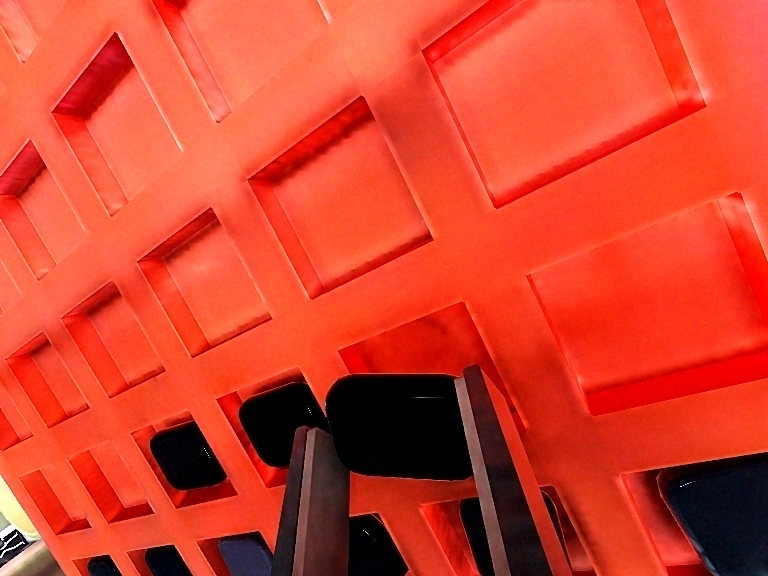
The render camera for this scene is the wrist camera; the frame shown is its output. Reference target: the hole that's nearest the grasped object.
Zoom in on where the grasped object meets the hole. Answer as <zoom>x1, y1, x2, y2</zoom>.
<zoom>290, 200, 620, 530</zoom>
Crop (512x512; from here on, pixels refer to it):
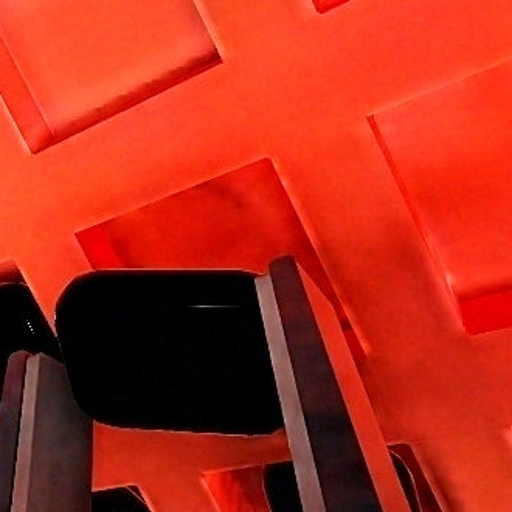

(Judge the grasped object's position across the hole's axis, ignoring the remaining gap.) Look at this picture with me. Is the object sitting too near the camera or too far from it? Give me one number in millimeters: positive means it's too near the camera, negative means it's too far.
+2.0 mm

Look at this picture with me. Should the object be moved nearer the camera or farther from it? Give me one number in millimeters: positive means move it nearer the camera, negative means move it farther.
-2.0 mm

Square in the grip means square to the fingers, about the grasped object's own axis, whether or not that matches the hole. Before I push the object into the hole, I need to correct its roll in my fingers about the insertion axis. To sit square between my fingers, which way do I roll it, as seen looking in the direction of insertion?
Counterclockwise

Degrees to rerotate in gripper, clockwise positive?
-24°

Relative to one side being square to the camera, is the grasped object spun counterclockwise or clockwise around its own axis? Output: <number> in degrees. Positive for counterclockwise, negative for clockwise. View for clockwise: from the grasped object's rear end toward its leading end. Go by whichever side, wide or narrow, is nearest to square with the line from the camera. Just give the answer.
12

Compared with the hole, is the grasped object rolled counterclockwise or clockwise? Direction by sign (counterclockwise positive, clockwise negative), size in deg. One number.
-24

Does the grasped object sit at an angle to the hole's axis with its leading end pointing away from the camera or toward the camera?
toward

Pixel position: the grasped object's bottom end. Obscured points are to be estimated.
[179, 333]

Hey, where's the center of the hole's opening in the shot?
[211, 292]

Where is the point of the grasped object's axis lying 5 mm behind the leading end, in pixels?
[176, 354]

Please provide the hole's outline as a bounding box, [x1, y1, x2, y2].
[72, 154, 368, 404]

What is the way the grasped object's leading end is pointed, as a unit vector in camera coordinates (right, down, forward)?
[0.16, -0.44, 0.88]

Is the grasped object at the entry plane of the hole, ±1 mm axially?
no

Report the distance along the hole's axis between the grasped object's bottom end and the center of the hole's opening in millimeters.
20.6 mm

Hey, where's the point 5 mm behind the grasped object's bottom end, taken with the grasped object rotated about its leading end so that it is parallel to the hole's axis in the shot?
[171, 349]

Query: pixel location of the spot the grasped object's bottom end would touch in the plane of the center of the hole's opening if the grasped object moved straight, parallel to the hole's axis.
[204, 280]

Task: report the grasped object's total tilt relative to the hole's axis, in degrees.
14°
